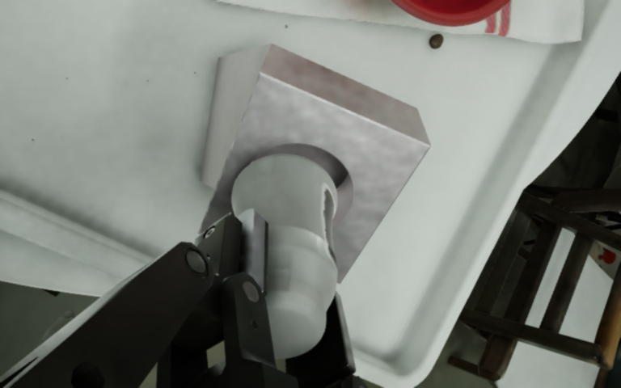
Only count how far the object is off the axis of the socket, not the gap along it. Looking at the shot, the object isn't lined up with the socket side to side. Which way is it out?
Left
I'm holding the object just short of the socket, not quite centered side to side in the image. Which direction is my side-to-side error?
Leftward.
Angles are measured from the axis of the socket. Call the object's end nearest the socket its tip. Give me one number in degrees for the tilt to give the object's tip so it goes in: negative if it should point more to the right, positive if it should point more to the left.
-4°
